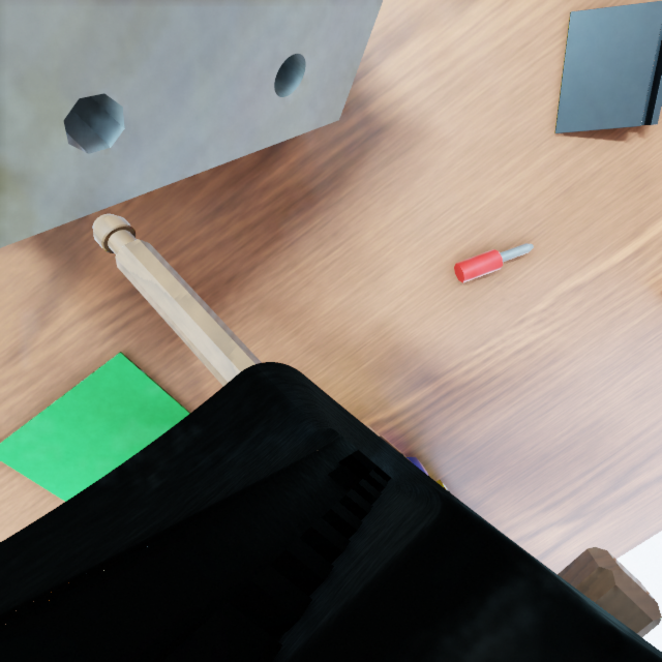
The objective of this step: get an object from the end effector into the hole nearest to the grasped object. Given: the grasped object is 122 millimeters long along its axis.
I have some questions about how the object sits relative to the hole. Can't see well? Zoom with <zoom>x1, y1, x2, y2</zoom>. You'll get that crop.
<zoom>0, 40, 300, 340</zoom>
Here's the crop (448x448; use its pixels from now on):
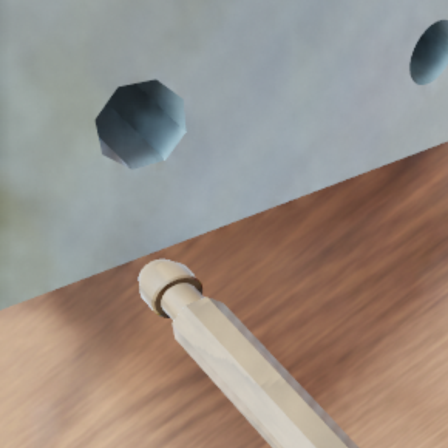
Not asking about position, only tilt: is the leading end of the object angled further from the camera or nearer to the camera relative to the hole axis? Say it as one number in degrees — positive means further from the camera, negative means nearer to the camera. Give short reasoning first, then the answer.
If it were straight, the object would be seen about 53° from end-on
It's seen about 47° from end-on
Its rear end leans 53 - 47 = 6° nearer to the camera, so its leading end points further from the camera
Answer: 6
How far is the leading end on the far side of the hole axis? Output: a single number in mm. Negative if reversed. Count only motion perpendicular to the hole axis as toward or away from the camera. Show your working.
Leading end at (156,274), hole at (143,126)
Gap along the axis ≈ 17.1 mm
Pushed straight in, it lands at (88,203)
Its miss has a component of 24.0 px further from the camera
Scale that way ≈ 5.58 px/mm
Offset = 24.0 / 5.58 = 4.3 mm
Answer: 4.3
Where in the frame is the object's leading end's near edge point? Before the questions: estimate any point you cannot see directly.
(142,262)
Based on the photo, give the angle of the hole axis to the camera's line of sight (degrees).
45
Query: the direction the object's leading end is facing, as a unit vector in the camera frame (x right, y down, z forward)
[-0.69, -0.68, 0.25]
